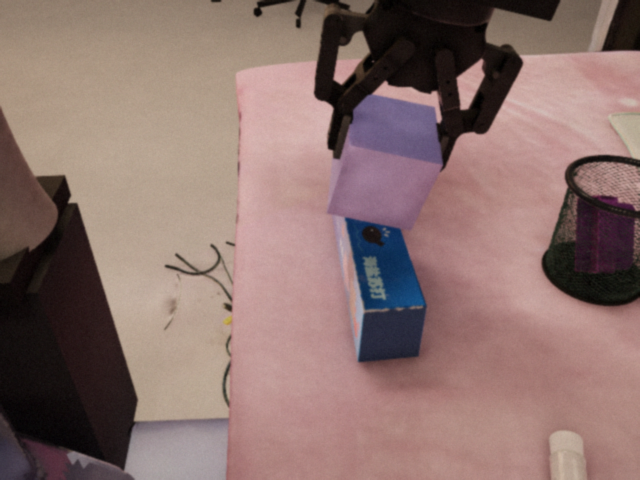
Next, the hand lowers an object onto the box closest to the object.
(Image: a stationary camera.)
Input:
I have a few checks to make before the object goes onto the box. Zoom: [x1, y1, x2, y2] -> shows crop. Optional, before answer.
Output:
[220, 0, 540, 320]
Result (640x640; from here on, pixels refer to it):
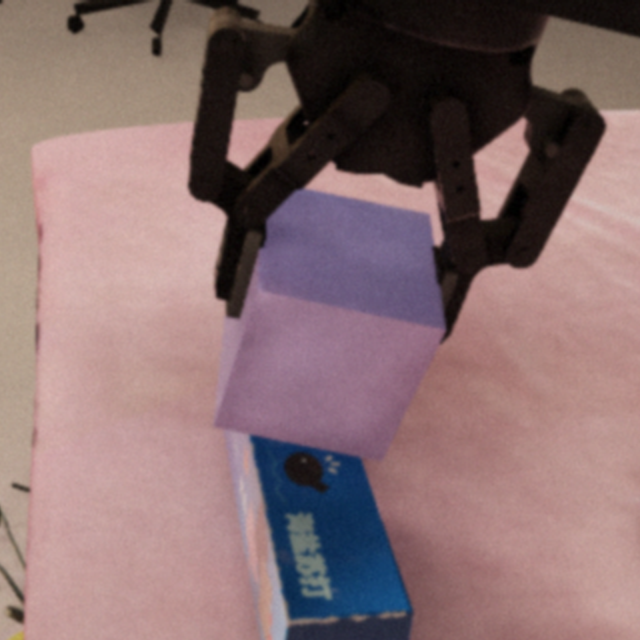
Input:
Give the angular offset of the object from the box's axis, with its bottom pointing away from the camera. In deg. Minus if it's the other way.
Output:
10.1
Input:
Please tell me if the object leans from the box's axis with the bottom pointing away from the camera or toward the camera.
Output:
away
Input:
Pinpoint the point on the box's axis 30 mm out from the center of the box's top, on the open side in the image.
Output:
(307, 380)
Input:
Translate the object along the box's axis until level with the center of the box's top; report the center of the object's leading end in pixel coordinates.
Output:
(297, 424)
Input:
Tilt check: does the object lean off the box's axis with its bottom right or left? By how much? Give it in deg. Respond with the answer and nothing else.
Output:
left, 12.8°
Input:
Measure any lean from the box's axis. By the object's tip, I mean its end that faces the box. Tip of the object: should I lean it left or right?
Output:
Right.
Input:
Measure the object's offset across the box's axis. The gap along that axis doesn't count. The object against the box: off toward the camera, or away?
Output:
away
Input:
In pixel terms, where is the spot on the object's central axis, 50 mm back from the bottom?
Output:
(334, 292)
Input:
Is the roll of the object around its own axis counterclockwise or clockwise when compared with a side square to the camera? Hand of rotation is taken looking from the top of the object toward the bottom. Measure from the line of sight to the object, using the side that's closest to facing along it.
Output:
counterclockwise
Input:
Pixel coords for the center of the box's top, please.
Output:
(302, 441)
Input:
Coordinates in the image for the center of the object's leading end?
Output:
(299, 385)
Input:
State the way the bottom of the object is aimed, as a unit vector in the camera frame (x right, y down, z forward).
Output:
[-0.20, 0.65, 0.74]
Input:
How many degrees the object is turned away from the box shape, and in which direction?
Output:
8.5° clockwise
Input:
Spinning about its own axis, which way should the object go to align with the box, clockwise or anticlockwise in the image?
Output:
It should go anticlockwise.
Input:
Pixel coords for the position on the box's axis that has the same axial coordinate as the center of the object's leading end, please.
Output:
(305, 401)
